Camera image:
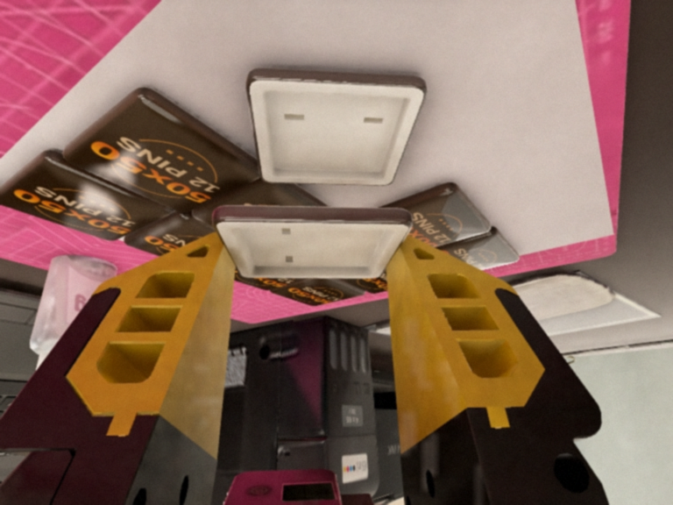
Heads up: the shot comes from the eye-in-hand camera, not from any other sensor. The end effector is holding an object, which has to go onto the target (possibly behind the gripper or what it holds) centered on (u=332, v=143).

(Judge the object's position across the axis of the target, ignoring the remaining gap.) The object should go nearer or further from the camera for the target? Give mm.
Nearer, 5.6 mm.
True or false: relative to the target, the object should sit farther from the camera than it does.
False
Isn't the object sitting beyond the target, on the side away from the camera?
Yes
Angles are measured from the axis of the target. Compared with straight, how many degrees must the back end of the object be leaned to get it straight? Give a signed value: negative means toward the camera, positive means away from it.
-4°
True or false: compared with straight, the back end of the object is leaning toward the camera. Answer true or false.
false
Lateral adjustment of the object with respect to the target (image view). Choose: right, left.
Right
